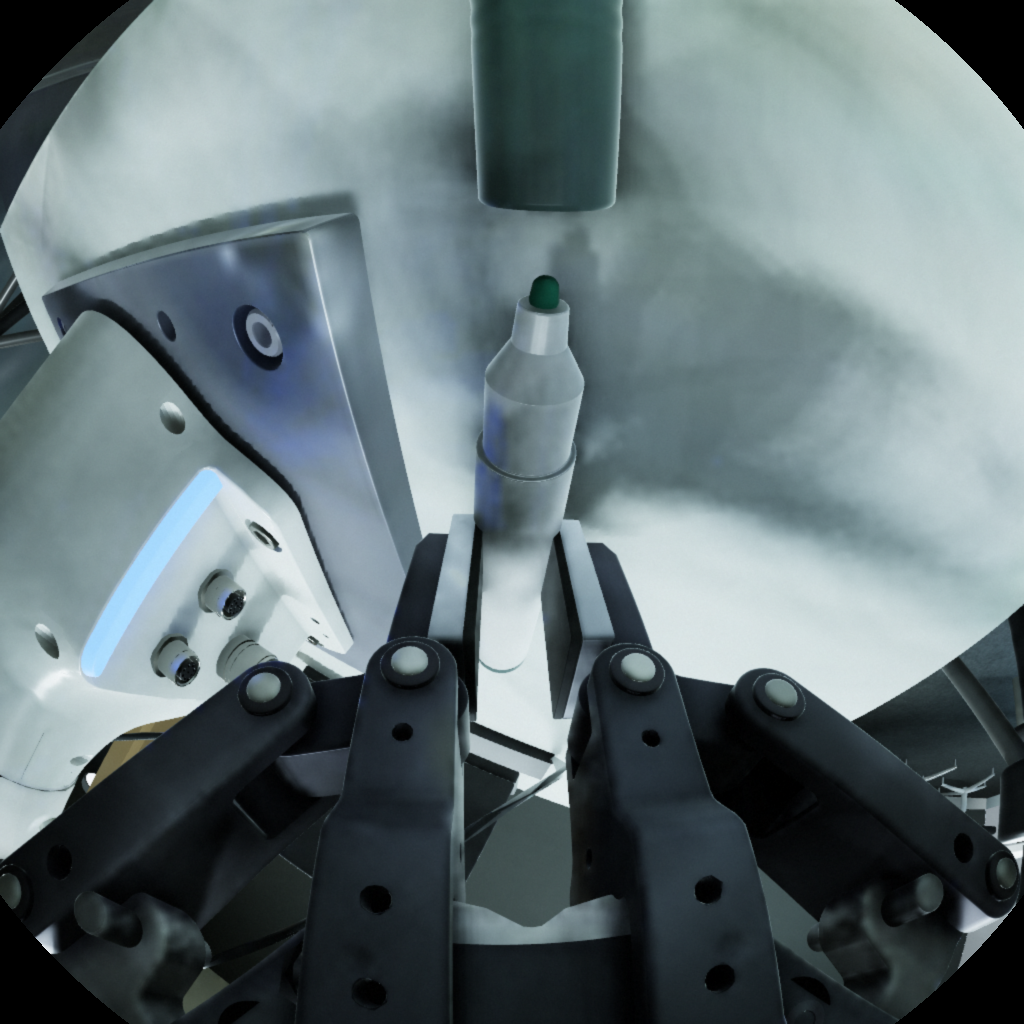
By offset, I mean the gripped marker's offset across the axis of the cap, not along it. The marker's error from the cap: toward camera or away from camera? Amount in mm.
Toward camera, 2.7 mm.
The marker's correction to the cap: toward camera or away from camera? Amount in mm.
Away from camera, 2.7 mm.
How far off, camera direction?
2.7 mm too close to the camera.
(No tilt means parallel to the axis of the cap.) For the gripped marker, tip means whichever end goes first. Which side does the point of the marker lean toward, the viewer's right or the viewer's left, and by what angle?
The viewer's right, 5.0°
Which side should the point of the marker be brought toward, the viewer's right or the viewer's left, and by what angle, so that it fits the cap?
The viewer's left, 5.0°
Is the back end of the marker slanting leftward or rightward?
It slants leftward.
